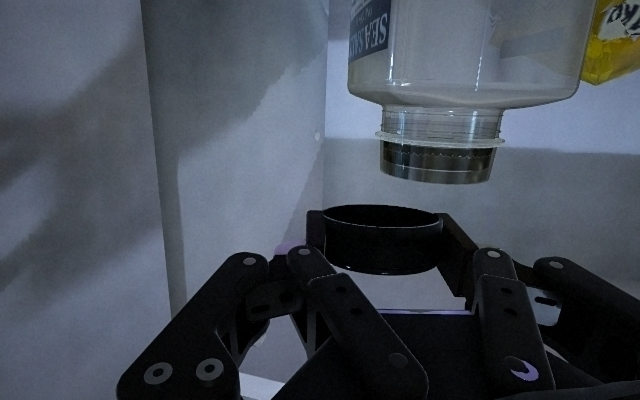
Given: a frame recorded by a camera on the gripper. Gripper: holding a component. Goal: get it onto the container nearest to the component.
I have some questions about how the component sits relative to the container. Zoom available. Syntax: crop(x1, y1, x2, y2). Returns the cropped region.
crop(200, 0, 540, 340)
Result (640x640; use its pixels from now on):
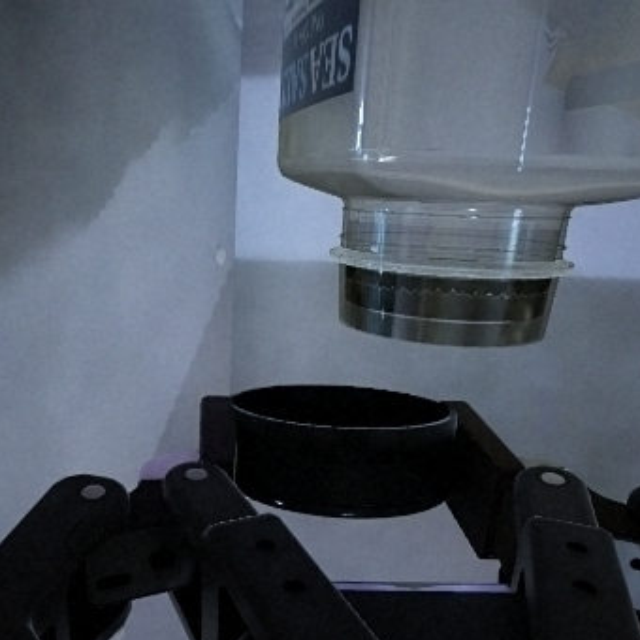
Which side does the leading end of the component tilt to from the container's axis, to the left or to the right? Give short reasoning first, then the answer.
Leading end at (338, 403)
10 mm back along its center line: (336, 443)
If it were straight, that would be at (335, 441)
The difference has a component of 1.5 px to the right
At about 4.12 px/mm, that's 1.5 / 4.12 = 0.4 mm
Its rear end leans asin(0.4 / 10) = 2° that way, so its leading end points to the left
=> left
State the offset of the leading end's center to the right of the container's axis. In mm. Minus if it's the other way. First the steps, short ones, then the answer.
Leading end at (338, 403), container at (437, 325)
Gap along the axis ≈ 18.0 mm
Pushed straight on, it lands at (344, 330)
Its miss has a component of 92.2 px to the left
Scale that way ≈ 4.25 px/mm
Offset = 92.2 / 4.25 = 21.7 mm
=> -21.7
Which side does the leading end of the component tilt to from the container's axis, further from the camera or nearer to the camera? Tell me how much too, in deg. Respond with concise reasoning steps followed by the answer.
Leading end at (338, 403)
10 mm back along its center line: (336, 443)
If it were straight, that would be at (335, 441)
The difference has a component of 1.8 px nearer to the camera
At about 1.5 px/mm, that's 1.8 / 1.5 = 1.2 mm
Its rear end leans asin(1.2 / 10) = 7° that way, so its leading end points further from the camera
=> 7° further
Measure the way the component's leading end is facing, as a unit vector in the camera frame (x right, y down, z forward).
[0.02, -0.99, -0.16]
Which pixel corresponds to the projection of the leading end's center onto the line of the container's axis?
(429, 393)
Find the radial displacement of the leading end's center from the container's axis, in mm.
26.7
